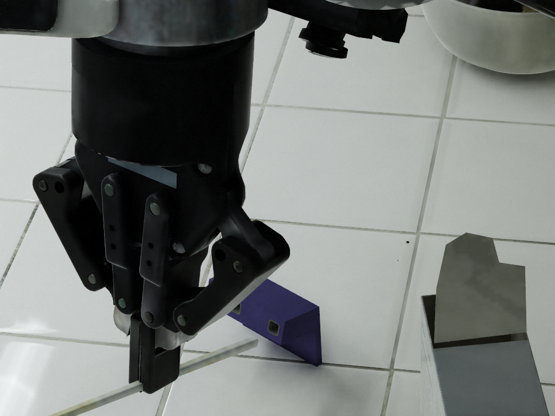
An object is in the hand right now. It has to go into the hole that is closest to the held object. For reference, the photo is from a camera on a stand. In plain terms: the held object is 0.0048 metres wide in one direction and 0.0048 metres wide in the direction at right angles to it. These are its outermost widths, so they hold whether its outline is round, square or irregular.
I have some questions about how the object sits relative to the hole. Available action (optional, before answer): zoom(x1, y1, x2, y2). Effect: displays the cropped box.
zoom(180, 280, 280, 380)
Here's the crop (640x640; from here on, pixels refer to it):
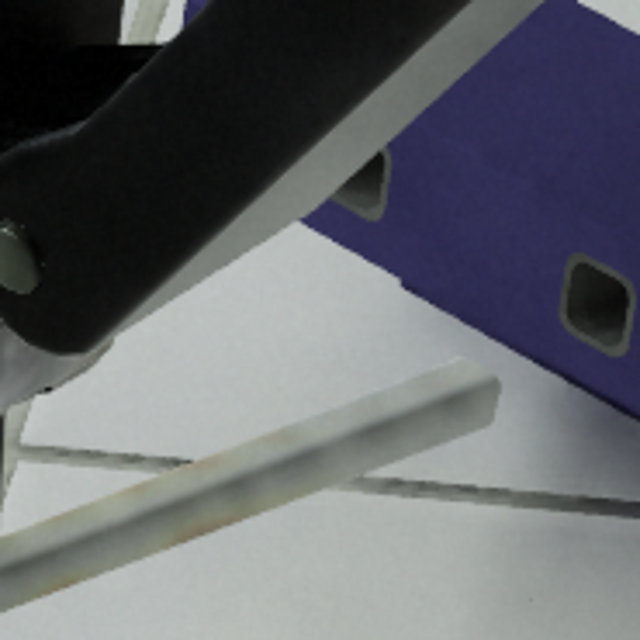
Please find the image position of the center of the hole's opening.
(597, 304)
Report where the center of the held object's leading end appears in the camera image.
(472, 392)
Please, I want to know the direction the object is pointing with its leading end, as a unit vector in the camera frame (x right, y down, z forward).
[0.58, -0.17, 0.80]
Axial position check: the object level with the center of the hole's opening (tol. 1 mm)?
No
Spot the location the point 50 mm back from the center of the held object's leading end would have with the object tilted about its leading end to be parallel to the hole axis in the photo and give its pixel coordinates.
(30, 587)
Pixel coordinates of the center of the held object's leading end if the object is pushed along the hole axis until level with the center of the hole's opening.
(608, 332)
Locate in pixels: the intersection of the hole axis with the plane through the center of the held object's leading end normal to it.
(460, 364)
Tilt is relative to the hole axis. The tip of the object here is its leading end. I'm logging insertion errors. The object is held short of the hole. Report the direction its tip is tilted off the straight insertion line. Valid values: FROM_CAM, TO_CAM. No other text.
FROM_CAM
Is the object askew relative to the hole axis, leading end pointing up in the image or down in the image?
Down
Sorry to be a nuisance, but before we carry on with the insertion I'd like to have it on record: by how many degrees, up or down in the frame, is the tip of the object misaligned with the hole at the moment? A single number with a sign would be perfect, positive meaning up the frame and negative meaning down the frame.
-2°
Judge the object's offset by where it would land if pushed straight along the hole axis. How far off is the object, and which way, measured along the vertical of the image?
2.3 mm toward the bottom
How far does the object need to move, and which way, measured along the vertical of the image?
2.3 mm toward the top
